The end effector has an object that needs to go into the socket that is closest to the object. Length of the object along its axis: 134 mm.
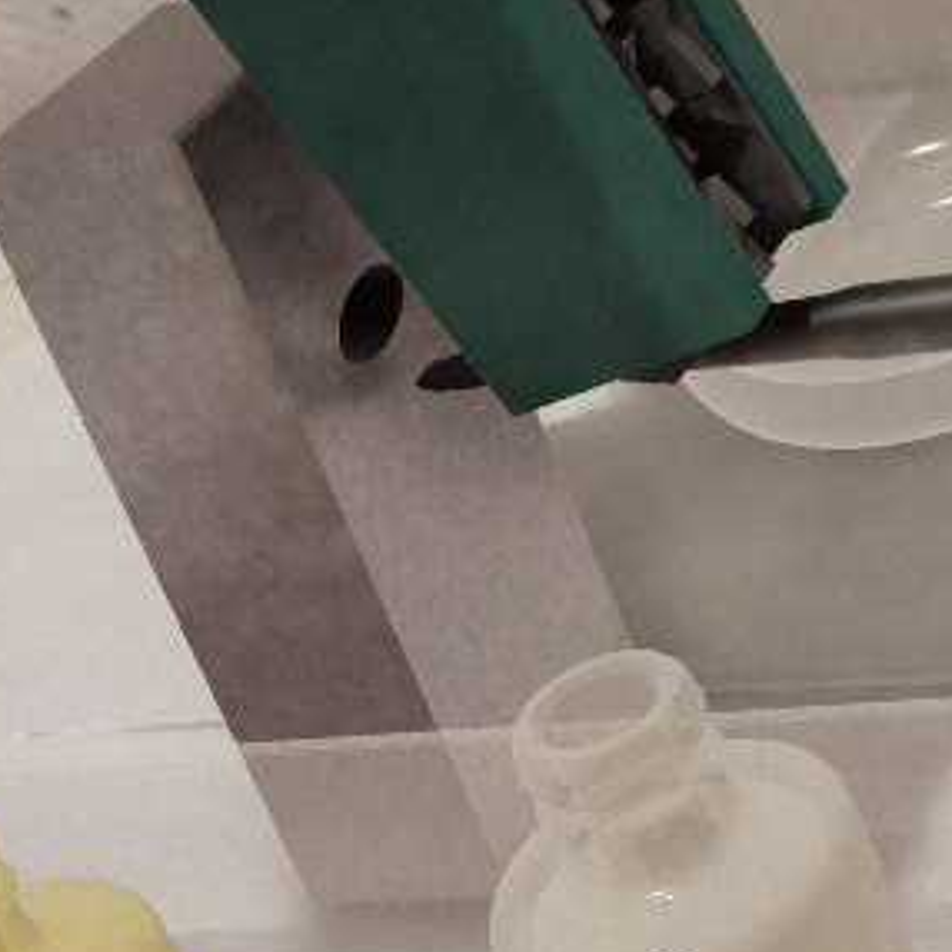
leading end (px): (426, 374)
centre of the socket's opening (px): (371, 312)
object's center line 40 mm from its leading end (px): (861, 323)
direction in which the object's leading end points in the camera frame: [-0.91, 0.11, 0.39]
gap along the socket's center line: 2.4 mm
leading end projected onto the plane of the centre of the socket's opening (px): (402, 376)
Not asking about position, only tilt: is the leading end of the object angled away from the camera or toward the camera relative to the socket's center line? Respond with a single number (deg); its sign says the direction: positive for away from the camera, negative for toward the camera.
1
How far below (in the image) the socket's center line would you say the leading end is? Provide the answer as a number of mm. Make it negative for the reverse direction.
5.4
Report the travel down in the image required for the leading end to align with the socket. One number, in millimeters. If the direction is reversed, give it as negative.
-5.4
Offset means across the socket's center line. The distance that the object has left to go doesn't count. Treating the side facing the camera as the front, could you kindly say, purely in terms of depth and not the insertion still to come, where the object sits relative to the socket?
Behind it
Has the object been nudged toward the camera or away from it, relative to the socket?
Away from it
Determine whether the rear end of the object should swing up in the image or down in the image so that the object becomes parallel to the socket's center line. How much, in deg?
down, 1 deg
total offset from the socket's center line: 6.3 mm
